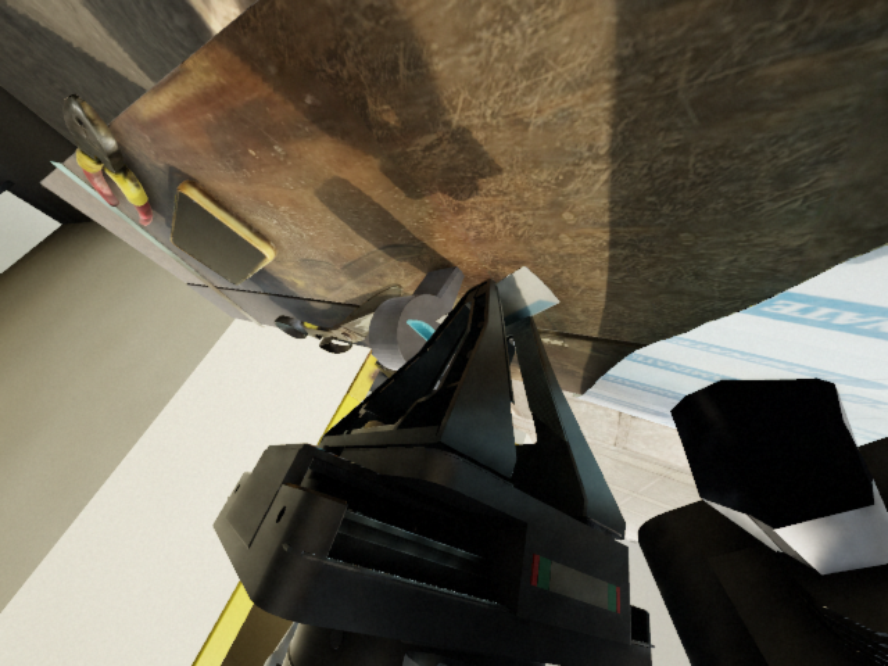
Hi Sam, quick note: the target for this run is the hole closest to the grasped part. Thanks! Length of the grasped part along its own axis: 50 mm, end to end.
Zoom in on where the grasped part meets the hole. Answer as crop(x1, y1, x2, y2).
crop(350, 190, 570, 410)
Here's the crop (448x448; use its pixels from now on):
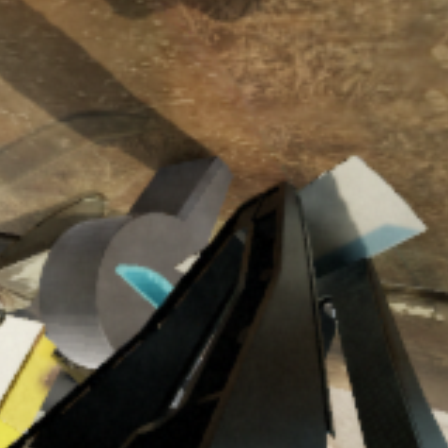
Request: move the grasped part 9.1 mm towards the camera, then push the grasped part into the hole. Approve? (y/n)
No. That move goes the wrong way. Tilt the grasped part's tail end 21 deg down in the image, pivoting on its leading end. Shift the grasped part 9.1 mm away from the camera. Then push it straight in.
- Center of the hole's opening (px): [161, 293]
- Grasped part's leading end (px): [211, 291]
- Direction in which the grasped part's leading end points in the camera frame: [-0.65, 0.37, 0.66]
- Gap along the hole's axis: 27.6 mm
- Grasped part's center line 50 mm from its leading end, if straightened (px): [410, 289]
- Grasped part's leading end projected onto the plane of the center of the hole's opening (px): [136, 291]
